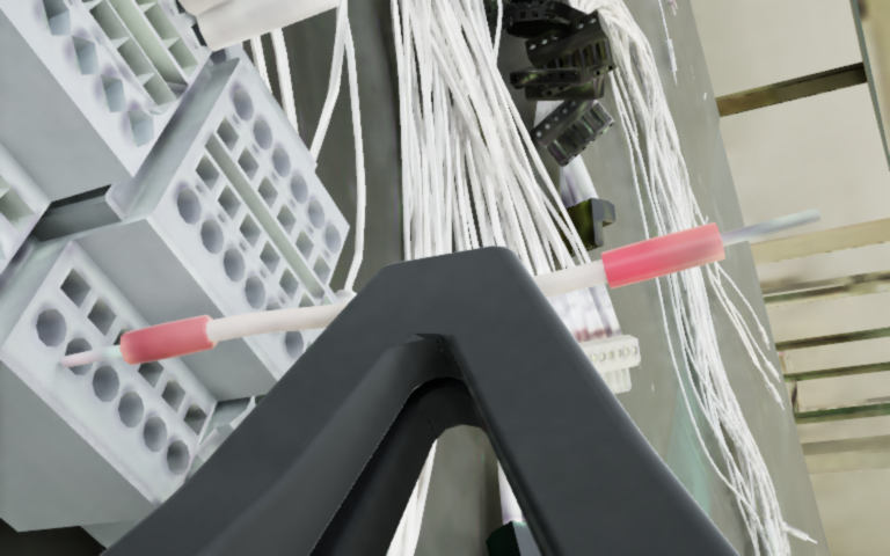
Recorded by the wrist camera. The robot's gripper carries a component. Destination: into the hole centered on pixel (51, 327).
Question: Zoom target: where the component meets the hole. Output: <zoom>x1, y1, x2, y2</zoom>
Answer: <zoom>0, 190, 320, 510</zoom>
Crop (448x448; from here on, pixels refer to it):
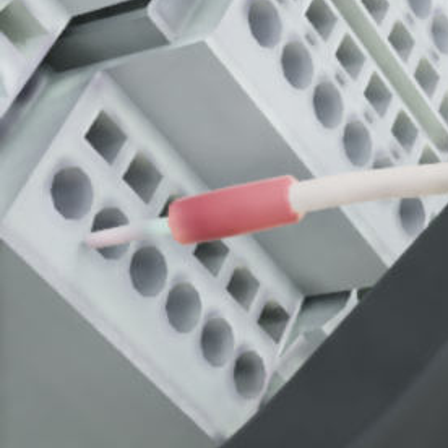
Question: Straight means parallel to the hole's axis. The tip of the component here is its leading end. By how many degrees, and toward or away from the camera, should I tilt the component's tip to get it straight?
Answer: 11 degrees, away from the camera.
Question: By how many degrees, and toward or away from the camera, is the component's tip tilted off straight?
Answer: 11 degrees, toward the camera.
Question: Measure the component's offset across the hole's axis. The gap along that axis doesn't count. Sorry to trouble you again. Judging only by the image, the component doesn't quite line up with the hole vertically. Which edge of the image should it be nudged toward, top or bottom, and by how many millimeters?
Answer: Top, 4.2 mm
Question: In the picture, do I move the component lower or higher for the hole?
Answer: Move it higher in the picture.
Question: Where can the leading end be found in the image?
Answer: (89, 241)
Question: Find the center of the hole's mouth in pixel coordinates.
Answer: (71, 192)
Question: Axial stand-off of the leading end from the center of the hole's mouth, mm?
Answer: 1.0 mm
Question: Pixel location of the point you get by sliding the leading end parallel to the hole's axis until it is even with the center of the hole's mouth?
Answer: (80, 243)
